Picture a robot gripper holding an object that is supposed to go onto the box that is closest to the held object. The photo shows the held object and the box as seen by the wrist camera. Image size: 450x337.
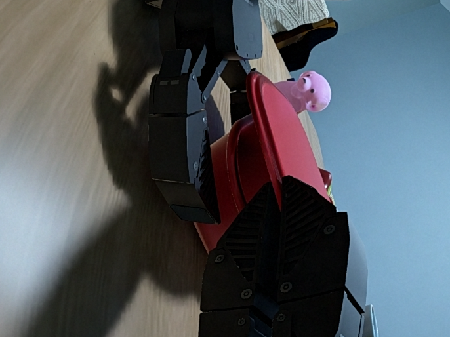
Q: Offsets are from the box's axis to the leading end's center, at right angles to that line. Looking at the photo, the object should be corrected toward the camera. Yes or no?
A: No
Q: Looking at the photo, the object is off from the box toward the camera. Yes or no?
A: Yes
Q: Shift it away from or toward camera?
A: Away
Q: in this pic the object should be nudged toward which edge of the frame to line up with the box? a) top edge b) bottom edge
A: b
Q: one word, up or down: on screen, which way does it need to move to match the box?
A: down
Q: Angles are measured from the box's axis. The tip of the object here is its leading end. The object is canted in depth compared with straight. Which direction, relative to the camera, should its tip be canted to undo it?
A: Toward the camera
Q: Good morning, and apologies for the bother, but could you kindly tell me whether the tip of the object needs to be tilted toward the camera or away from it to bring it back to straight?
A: Toward
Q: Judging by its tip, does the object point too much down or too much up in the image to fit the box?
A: down
